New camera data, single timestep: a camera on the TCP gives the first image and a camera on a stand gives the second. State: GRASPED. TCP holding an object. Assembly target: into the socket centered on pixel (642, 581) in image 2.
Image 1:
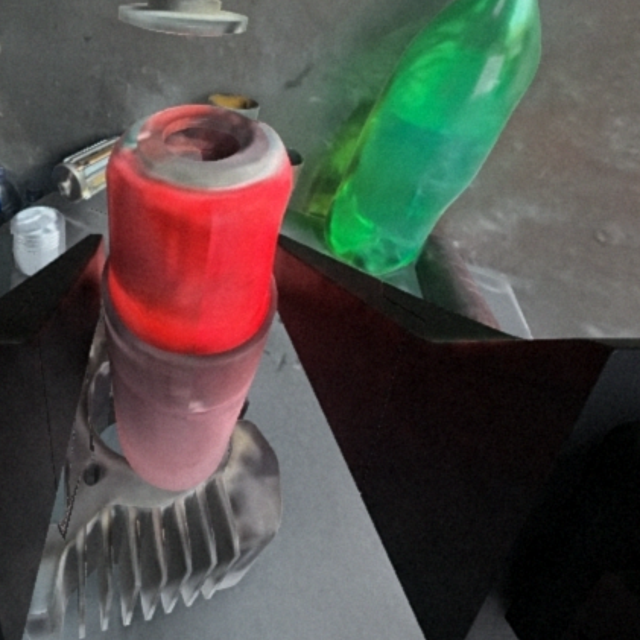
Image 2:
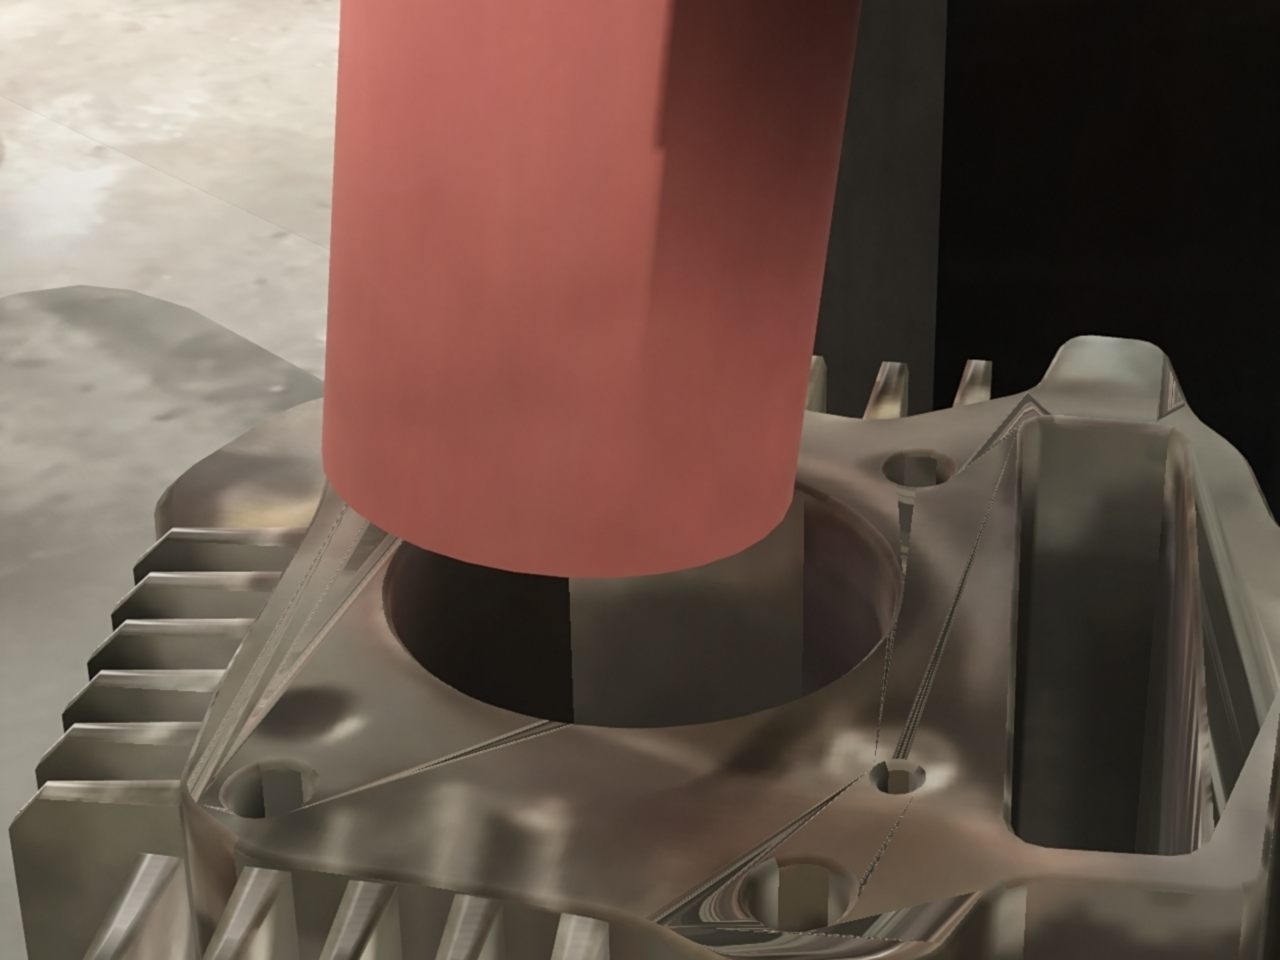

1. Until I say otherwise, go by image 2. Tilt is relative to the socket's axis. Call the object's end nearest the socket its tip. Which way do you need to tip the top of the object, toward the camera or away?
toward
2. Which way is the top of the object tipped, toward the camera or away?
away
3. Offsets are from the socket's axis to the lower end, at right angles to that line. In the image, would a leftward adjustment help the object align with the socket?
No
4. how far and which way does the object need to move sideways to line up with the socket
8 mm right
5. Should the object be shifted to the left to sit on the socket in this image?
No
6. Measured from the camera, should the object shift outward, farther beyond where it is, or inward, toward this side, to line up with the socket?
Inward
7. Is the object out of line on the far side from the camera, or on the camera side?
On the far side from the camera, 15 mm.
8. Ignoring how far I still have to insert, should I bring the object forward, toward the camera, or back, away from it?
I should bring it forward.
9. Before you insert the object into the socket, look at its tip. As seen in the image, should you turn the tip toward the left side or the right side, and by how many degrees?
The right side, 6 degrees
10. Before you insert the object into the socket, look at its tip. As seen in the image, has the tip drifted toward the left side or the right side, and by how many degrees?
The left side, 6 degrees
